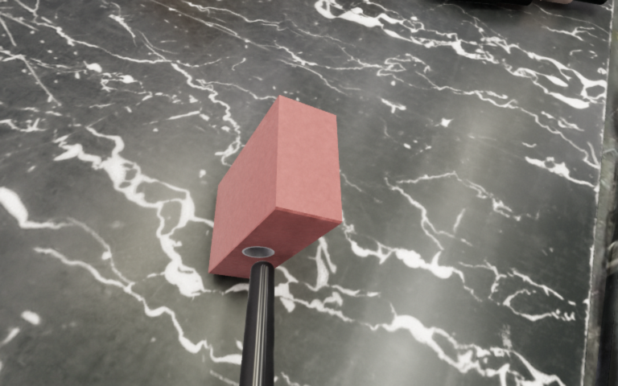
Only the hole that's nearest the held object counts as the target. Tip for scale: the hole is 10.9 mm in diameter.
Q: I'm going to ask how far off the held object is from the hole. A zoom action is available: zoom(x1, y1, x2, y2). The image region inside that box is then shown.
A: zoom(200, 180, 340, 320)
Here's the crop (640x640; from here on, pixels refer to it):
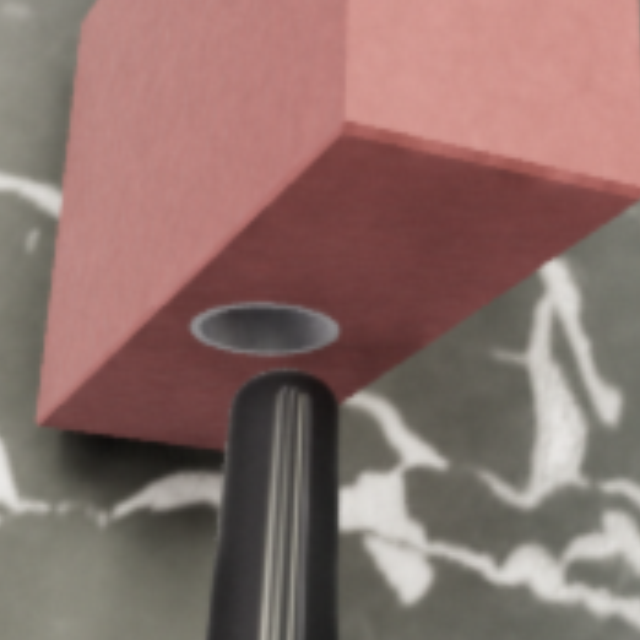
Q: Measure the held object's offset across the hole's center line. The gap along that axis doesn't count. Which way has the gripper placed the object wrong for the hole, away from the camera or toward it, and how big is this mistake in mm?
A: Toward the camera, 2 mm.
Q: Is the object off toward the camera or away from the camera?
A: toward the camera
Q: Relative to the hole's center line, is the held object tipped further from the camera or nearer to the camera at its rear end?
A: nearer
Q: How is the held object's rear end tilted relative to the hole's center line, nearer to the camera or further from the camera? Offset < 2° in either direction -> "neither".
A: nearer
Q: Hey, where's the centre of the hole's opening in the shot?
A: [265, 329]
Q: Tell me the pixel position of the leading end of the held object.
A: [286, 375]
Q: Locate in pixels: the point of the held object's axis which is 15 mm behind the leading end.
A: [278, 551]
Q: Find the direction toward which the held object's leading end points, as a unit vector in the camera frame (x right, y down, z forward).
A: [-0.03, -0.81, 0.59]
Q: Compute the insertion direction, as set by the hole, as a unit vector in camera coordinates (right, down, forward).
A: [-0.01, -0.88, 0.48]
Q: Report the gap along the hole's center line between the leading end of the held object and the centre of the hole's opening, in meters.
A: 0.005
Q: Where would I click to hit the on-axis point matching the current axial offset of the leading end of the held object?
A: [262, 383]
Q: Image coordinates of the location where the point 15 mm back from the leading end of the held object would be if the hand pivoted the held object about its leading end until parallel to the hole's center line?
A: [278, 558]
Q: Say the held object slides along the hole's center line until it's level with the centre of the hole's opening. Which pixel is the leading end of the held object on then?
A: [289, 321]
